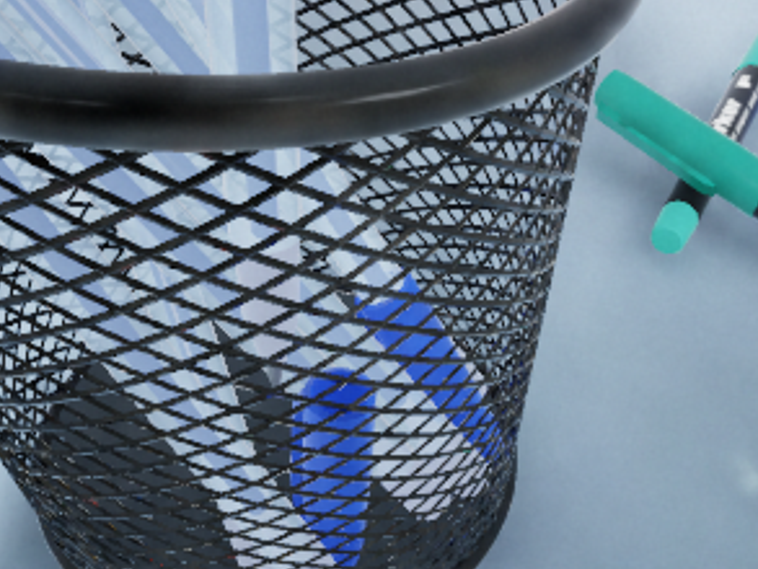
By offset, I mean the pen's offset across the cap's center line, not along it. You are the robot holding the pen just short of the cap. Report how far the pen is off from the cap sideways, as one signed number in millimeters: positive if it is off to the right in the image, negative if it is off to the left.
-7.9 mm
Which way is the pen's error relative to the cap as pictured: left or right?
Left
